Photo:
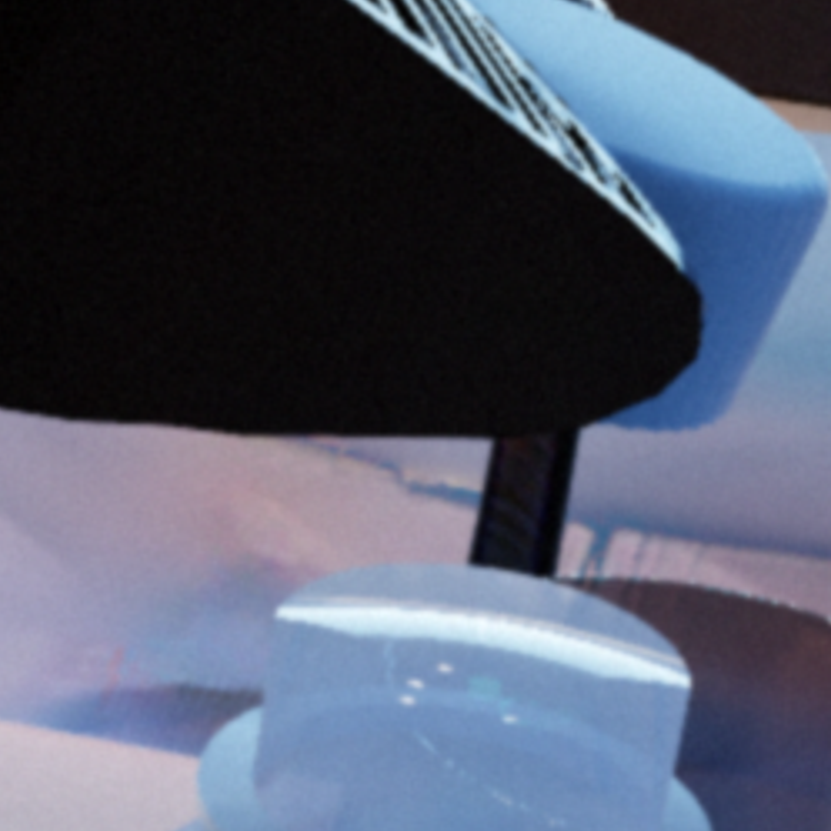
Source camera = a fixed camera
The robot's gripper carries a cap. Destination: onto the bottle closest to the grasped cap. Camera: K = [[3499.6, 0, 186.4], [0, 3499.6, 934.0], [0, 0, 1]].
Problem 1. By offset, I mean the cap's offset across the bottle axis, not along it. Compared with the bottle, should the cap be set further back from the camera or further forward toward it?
Further back
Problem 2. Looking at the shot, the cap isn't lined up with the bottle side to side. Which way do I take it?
Right
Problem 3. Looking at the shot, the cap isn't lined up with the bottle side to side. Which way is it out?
Left
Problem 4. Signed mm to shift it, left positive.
-3.3 mm
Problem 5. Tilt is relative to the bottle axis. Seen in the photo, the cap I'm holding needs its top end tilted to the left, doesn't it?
Yes
